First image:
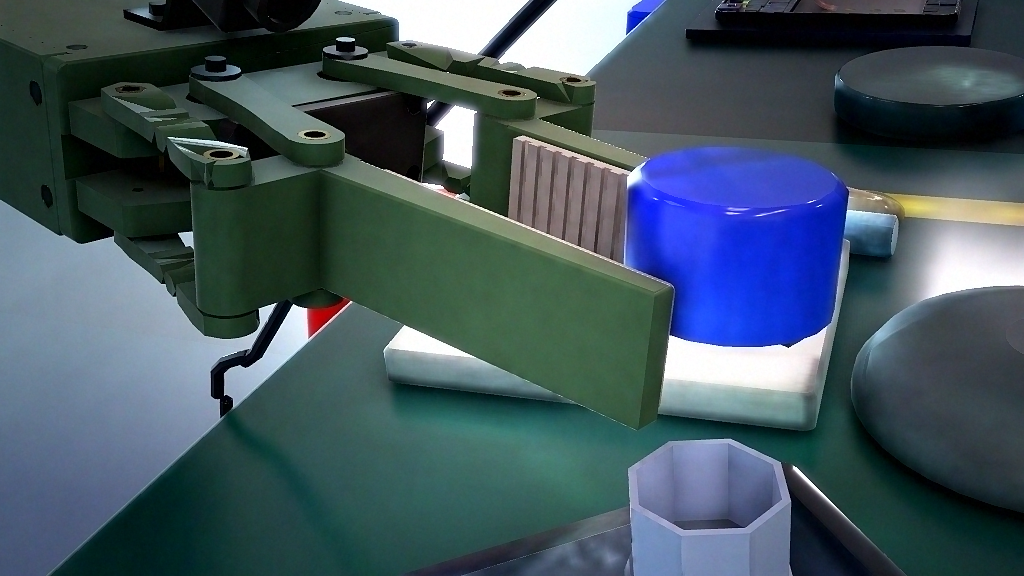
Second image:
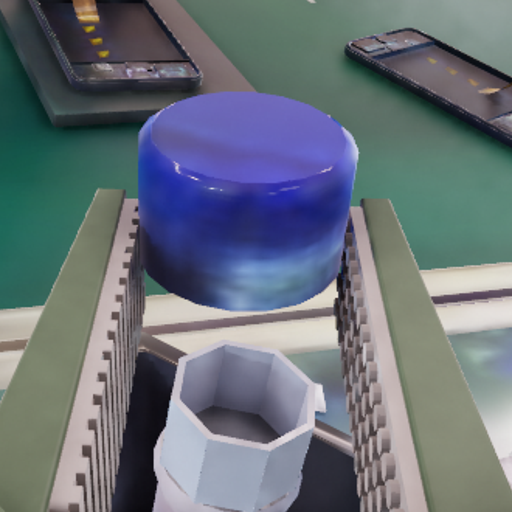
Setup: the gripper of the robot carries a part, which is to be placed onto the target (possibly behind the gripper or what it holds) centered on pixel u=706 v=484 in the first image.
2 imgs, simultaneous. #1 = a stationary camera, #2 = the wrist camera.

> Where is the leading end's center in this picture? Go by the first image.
x=726, y=300
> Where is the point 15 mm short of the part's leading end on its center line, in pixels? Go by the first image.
x=733, y=214
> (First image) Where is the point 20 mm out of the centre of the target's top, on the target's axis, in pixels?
x=705, y=386
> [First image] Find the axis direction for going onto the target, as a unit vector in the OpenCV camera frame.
[0.08, 0.89, 0.46]
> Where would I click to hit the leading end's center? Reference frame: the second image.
x=239, y=248
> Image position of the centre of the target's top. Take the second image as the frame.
x=245, y=391
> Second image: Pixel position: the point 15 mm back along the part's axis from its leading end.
x=245, y=170
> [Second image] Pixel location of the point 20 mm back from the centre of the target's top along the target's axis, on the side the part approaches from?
x=264, y=311
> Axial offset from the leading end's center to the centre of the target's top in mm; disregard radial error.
33 mm
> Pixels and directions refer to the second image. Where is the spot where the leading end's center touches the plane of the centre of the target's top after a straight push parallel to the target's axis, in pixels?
x=210, y=388
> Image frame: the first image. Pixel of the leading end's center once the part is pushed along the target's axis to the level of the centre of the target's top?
x=726, y=465
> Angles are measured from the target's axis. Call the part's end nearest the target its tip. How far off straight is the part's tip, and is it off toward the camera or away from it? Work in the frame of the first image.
4°, toward the camera
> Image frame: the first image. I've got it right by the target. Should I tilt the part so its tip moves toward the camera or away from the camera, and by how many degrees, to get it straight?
Tip away from the camera, 4°
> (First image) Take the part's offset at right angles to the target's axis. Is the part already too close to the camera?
No
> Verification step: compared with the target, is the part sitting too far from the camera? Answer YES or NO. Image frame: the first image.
YES
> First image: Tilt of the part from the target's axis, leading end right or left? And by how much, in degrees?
4 deg left
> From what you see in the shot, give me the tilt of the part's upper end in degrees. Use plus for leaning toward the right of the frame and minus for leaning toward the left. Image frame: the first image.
4°
